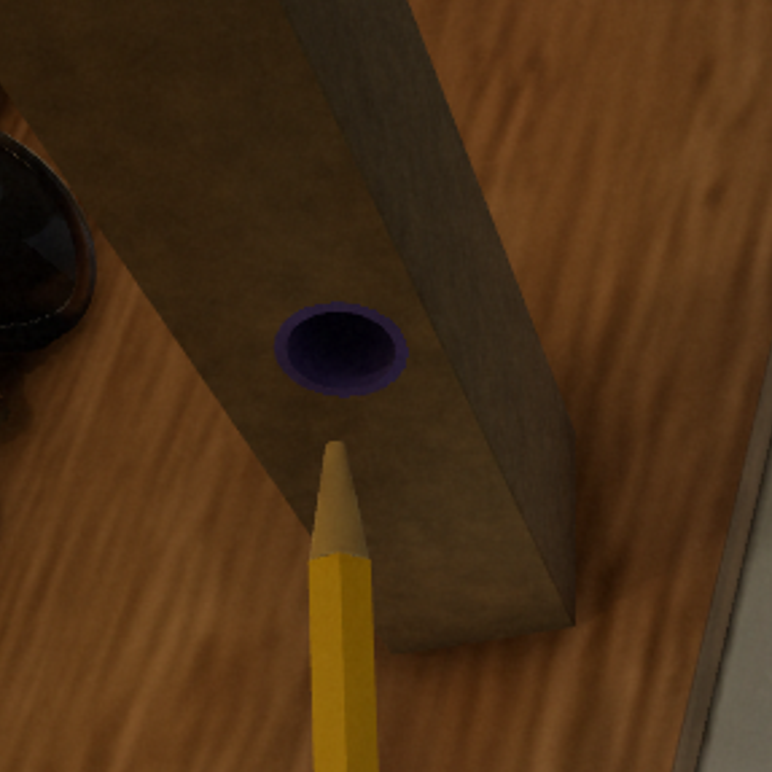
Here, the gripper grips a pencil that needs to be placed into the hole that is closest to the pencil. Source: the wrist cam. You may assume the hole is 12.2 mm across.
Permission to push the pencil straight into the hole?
No. Tilt the pencil's tail end 6° left and 9° toward the camera, pivoting on its leading end. Then push it straight in.
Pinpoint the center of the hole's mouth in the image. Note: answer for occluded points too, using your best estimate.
(340, 351)
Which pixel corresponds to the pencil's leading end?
(335, 445)
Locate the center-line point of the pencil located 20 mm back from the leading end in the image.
(340, 614)
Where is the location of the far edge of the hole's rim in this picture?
(338, 388)
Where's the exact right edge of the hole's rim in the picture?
(395, 356)
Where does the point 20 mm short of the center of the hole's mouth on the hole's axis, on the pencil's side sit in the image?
(329, 499)
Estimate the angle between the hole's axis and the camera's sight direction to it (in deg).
49
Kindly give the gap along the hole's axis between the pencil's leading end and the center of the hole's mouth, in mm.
11.5
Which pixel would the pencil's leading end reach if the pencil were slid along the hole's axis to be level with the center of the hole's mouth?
(341, 362)
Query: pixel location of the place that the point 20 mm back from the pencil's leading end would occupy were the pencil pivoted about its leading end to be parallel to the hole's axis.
(323, 599)
